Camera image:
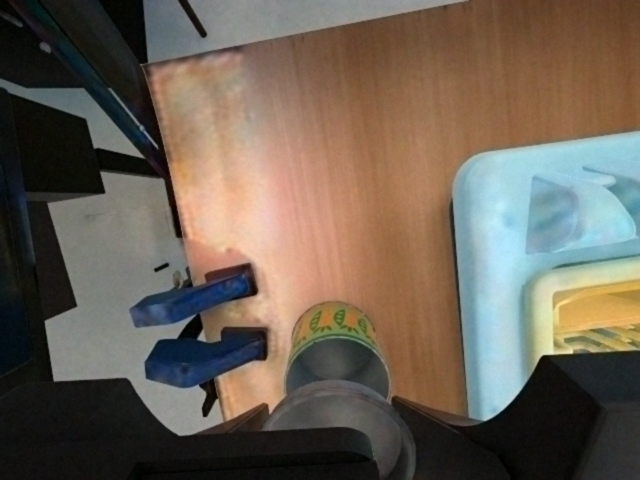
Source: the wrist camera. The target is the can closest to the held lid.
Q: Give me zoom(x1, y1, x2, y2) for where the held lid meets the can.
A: zoom(220, 210, 490, 480)
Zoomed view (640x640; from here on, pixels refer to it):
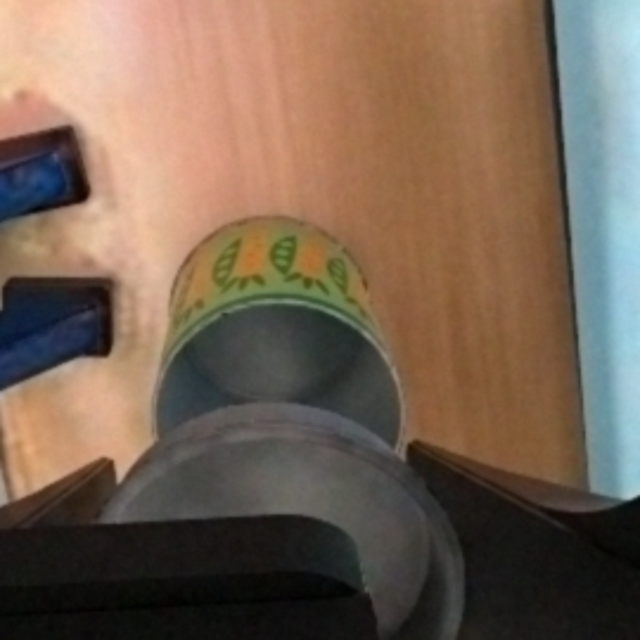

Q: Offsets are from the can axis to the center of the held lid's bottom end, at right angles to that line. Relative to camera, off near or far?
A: Near

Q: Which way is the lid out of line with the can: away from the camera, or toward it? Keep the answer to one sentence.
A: It is out of line toward the camera.

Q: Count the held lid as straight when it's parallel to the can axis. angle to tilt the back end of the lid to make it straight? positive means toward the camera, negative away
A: +3°

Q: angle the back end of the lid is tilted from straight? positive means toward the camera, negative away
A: -3°

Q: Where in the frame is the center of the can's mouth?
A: (278, 418)

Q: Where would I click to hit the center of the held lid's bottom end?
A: (268, 546)

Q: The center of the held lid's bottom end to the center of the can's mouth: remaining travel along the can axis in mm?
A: 44.9 mm

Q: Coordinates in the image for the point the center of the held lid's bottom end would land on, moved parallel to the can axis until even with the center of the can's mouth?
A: (261, 393)

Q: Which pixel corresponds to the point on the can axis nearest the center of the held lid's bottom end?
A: (290, 580)
